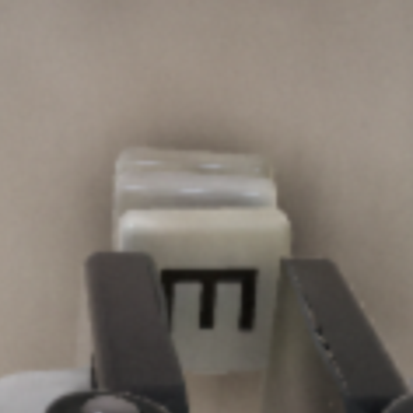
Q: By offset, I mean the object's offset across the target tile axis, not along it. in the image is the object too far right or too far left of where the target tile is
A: too far right

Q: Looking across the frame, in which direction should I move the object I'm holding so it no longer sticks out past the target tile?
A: To the left.

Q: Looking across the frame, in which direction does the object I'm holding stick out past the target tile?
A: To the right.

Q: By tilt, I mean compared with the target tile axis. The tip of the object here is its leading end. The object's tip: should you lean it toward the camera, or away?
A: toward

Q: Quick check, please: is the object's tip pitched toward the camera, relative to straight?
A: No

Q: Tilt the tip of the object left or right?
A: Right

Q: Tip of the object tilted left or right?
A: Left

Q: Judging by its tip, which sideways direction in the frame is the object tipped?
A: Left

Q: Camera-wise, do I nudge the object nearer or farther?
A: farther

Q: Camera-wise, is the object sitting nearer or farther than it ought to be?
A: nearer
